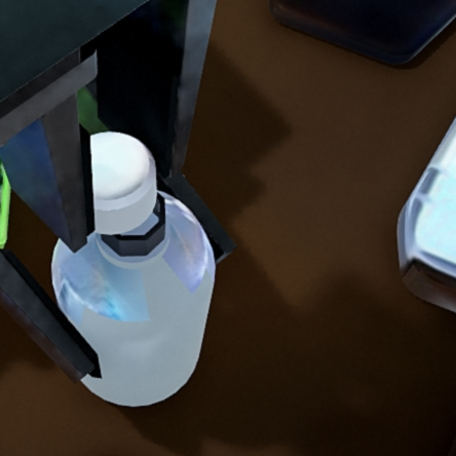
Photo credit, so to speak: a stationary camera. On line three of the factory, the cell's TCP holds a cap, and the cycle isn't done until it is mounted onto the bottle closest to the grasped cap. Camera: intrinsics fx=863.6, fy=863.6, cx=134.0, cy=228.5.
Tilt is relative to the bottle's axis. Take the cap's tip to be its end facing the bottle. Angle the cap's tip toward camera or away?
away
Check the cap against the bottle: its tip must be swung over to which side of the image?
Left
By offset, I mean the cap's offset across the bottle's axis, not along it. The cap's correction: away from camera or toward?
Toward the camera.
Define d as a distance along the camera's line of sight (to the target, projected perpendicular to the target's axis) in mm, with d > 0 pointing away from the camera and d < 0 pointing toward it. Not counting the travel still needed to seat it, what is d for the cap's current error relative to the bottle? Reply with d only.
3
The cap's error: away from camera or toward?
Away from the camera.
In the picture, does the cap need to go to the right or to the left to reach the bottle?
It needs to go to the right.
